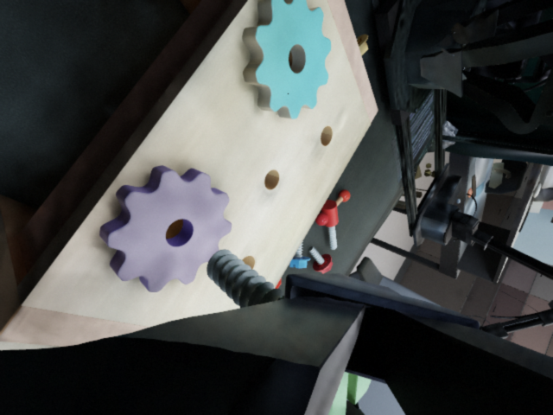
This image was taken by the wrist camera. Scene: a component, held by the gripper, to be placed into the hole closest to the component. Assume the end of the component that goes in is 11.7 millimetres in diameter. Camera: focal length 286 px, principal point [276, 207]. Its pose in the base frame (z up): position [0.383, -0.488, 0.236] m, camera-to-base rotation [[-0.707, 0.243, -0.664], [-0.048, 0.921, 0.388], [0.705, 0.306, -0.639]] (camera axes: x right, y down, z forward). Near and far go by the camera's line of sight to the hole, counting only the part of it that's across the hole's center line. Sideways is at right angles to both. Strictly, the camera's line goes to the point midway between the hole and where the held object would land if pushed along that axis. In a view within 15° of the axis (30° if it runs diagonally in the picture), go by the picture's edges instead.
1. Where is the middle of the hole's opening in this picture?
[180, 233]
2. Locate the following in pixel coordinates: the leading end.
[219, 261]
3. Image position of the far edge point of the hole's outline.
[189, 240]
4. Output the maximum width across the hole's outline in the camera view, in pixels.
31 px
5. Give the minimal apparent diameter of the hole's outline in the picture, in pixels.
24 px
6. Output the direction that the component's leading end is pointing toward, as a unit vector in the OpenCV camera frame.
[-0.65, -0.30, 0.70]
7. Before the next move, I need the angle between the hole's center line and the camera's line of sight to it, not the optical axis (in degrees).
37°
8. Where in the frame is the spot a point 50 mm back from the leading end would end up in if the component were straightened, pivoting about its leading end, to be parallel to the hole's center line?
[334, 346]
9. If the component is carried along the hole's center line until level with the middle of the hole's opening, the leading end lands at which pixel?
[185, 236]
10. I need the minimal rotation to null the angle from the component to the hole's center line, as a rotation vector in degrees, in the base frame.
[-2, -5, 0]
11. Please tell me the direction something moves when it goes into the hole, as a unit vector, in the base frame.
[0.00, 0.00, -1.00]
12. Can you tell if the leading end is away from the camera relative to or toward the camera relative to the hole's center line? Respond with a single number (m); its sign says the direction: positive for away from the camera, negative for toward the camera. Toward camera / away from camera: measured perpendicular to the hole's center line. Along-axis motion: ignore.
0.0031
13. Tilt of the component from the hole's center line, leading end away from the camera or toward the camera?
away
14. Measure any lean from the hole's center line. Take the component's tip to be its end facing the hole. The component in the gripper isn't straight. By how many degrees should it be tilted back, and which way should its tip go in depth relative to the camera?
4°, tip toward the camera
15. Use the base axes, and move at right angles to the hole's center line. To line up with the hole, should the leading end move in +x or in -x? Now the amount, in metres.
+x, 0.0021 m
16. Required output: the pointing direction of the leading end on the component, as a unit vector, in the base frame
[-0.08, 0.03, -1.00]
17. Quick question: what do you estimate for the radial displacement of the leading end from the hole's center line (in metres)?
0.0032 m
